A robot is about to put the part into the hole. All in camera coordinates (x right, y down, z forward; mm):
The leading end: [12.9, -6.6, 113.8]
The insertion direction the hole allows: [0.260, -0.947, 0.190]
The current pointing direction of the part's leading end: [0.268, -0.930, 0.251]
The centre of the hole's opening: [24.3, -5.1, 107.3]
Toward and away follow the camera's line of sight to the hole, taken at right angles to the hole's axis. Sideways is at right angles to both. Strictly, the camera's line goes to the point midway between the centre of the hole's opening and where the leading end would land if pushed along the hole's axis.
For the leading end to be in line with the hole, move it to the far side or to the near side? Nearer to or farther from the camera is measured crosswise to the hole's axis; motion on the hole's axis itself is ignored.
near side

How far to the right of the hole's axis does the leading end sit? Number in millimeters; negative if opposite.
-12.2

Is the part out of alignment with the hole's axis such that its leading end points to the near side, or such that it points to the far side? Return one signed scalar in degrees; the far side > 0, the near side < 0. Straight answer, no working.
+4
